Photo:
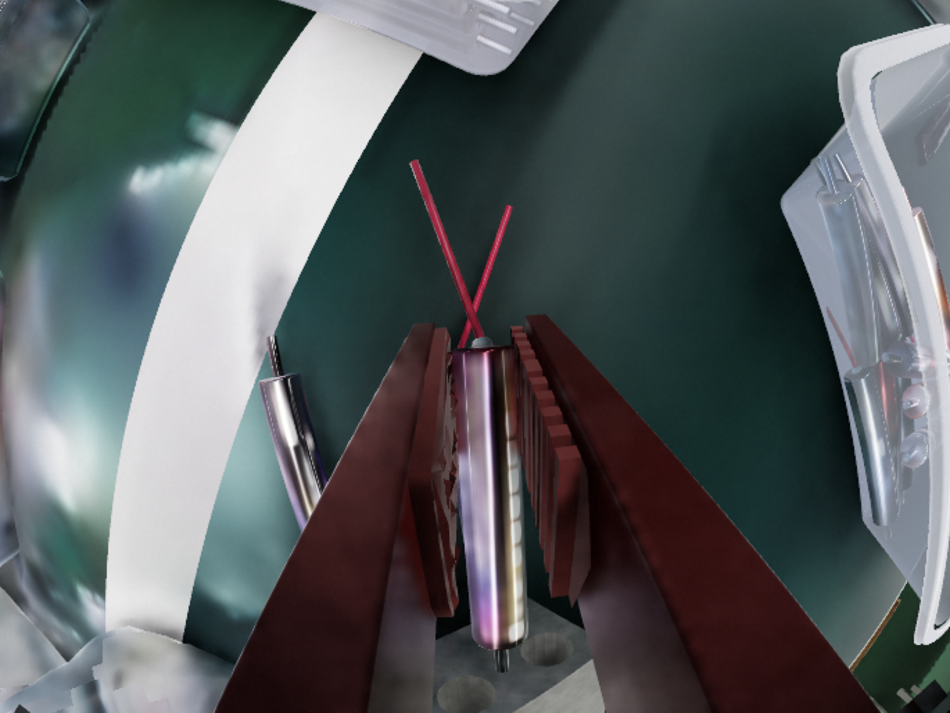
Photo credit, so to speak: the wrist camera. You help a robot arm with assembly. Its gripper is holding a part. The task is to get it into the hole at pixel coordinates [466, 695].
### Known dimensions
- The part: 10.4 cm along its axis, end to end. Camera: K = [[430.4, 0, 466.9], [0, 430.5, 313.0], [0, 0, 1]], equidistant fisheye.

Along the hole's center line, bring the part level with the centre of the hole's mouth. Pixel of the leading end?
(503, 684)
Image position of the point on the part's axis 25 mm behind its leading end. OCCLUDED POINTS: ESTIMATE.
(496, 579)
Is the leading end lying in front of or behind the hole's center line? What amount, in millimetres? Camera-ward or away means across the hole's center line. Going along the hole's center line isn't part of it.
behind, 2.1 mm
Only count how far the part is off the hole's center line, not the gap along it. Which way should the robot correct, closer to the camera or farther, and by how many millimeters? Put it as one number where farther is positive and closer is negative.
-2.1 mm
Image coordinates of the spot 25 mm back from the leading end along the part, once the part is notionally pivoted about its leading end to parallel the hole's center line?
(494, 584)
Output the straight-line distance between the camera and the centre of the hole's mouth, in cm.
10.6 cm
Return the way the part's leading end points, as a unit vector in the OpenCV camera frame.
[0.07, 0.99, -0.08]
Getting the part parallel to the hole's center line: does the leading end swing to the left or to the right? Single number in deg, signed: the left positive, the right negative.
-1
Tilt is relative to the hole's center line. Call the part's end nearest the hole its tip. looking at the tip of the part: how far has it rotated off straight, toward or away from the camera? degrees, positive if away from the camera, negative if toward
-4°
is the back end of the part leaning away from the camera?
yes
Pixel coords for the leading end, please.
(502, 669)
